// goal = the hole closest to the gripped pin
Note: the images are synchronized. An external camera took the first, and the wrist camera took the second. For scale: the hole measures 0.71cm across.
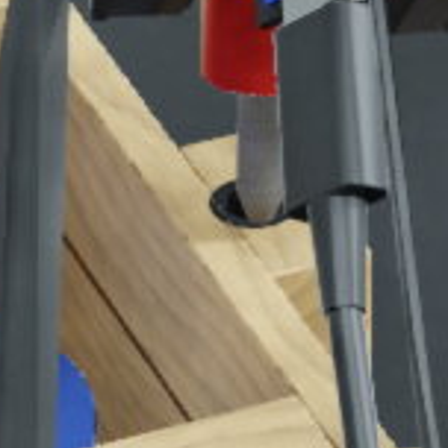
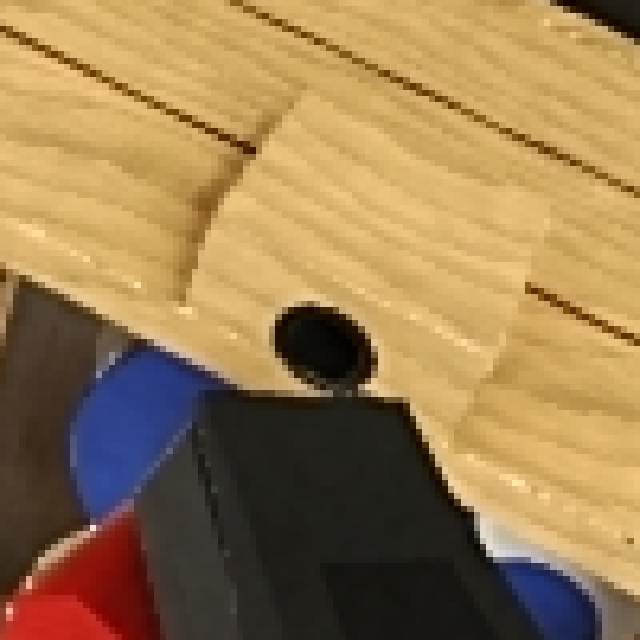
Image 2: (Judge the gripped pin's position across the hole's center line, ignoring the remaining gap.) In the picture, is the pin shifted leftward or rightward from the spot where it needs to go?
It's shifted rightward.
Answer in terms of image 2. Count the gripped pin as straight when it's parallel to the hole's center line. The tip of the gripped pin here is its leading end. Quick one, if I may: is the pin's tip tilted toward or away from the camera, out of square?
Away
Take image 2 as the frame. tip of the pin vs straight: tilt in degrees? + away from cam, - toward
+7°
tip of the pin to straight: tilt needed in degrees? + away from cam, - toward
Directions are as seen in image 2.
-7°
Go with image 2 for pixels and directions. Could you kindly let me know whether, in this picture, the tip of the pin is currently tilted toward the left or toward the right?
The tip is tilted toward the right.
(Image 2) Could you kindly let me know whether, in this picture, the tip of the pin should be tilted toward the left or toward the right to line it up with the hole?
The tip should be tilted toward the left.
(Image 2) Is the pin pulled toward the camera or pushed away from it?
pushed
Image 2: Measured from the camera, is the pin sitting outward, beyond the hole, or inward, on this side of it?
Outward
